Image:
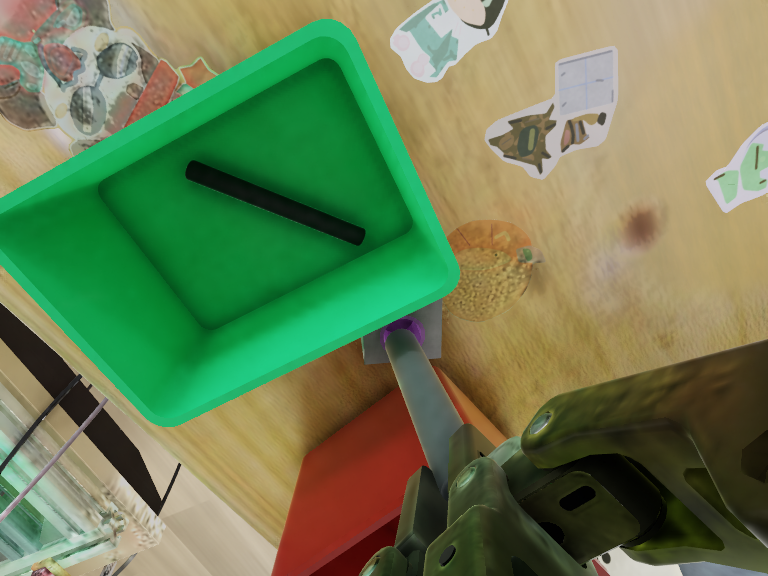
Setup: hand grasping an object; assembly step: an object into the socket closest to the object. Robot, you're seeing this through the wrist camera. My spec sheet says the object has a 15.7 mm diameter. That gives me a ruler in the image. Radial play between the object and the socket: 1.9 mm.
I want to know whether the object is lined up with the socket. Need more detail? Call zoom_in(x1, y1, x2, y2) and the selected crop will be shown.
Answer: zoom_in(300, 290, 470, 460)
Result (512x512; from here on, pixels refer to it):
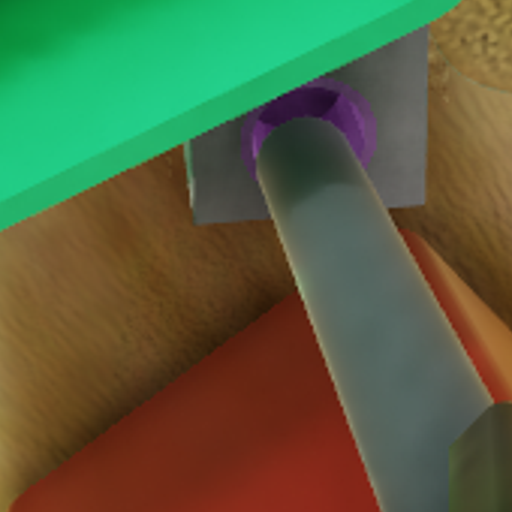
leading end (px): [302, 158]
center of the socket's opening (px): [309, 139]
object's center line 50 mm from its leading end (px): [372, 309]
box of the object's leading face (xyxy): [255, 113, 348, 201]
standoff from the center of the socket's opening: 8 mm
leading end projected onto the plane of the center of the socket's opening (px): [295, 134]
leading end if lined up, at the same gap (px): [316, 162]
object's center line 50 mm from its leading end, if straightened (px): [358, 349]
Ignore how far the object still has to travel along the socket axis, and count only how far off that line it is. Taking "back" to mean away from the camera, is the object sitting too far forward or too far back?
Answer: too far forward
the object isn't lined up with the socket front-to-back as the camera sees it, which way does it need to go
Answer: back, away from the camera
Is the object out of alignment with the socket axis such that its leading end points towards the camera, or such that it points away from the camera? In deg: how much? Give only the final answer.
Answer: away, 6 deg
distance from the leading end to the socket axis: 3 mm
